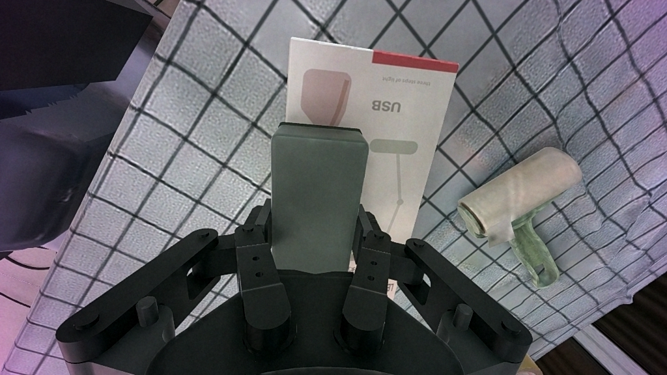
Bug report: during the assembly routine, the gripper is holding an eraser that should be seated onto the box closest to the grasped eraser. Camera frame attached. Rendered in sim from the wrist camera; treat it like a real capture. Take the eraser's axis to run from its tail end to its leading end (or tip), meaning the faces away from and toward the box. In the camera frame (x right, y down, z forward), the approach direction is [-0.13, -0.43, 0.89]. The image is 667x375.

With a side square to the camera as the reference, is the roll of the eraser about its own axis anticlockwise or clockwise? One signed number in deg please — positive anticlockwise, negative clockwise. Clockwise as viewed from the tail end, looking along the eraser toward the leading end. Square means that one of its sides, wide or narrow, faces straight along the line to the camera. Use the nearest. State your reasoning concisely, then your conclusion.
Across its leading end, its midline runs from [278, 204] to [349, 208]
Square to the camera, that would run from [278, 205] to [349, 206]
So it's rolled about 3° clockwise
Answer: -3
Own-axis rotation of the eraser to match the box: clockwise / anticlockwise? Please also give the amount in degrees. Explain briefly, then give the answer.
Across its leading end, its midline runs from [278, 204] to [349, 208]
Matched to the box, that would run from [278, 204] to [349, 208]
So it's rolled about 0°
Answer: 0°
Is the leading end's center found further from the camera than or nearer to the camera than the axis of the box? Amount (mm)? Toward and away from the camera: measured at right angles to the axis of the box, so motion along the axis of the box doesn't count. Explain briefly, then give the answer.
Leading end at [314, 206], box at [353, 210]
Gap along the axis ≈ 3.6 mm
Pushed straight on, it lands at [314, 203]
Its miss has a component of 16.8 px nearer to the camera
Scale that way ≈ 1.23 px/mm
Offset = 16.8 / 1.23 = 13.7 mm
Answer: 13.7 mm nearer
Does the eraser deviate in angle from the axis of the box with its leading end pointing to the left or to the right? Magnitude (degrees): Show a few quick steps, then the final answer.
Leading end at [314, 206]
30 mm back along its center line: [313, 233]
If it were straight, that would be at [317, 232]
The difference has a component of 4.3 px to the left
At about 1.76 px/mm, that's 4.3 / 1.76 = 2.4 mm
Its tail end leans asin(2.4 / 30) = 5° that way, so its leading end points to the right
Answer: 5° right
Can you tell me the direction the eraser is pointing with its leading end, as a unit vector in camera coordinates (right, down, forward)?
[-0.05, -0.45, 0.89]
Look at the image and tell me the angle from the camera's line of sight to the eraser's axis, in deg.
31
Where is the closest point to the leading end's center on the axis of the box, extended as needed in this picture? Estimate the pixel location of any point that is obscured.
[354, 213]
